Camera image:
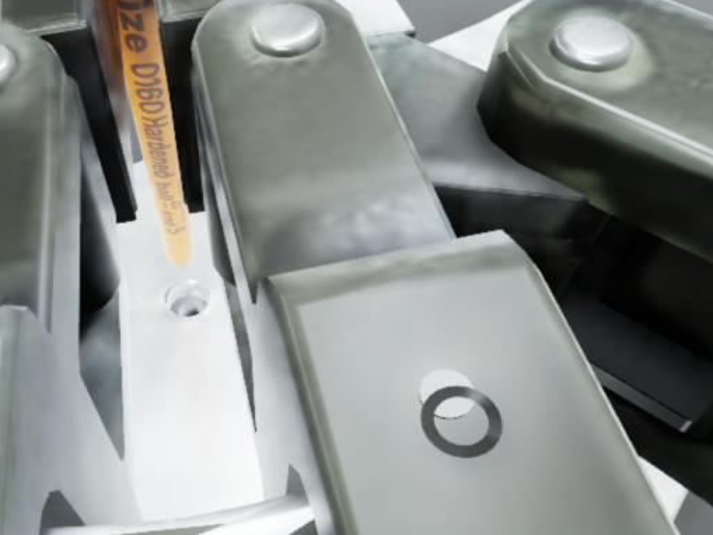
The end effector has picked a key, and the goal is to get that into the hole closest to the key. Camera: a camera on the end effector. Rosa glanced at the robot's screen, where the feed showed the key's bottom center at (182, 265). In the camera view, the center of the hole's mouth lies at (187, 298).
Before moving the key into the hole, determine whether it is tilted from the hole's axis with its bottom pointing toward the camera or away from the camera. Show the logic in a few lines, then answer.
Bottom at (182, 265)
50 mm back along its center line: (168, 189)
If it were straight, that would be at (161, 119)
The difference has a component of 57.4 px toward the camera
At about 3.18 px/mm, that's 57.4 / 3.18 = 18.1 mm
Its back end leans asin(18.1 / 50) = 21° that way, so its bottom points away from the camera
Final answer: away

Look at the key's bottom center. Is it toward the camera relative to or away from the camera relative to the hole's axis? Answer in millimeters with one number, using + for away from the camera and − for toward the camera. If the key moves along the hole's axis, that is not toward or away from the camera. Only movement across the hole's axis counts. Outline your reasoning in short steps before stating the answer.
Bottom at (182, 265), hole at (187, 298)
Gap along the axis ≈ 5.6 mm
Pushed straight in, it lands at (184, 277)
Its miss has a component of 20.6 px away from the camera
Scale that way ≈ 2.78 px/mm
Offset = 20.6 / 2.78 = 7.4 mm
Final answer: 7.4
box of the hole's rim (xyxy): [166, 281, 208, 315]
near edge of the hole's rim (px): (189, 315)
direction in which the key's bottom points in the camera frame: [0.00, 0.21, 0.98]
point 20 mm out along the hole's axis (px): (180, 251)
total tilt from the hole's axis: 21°
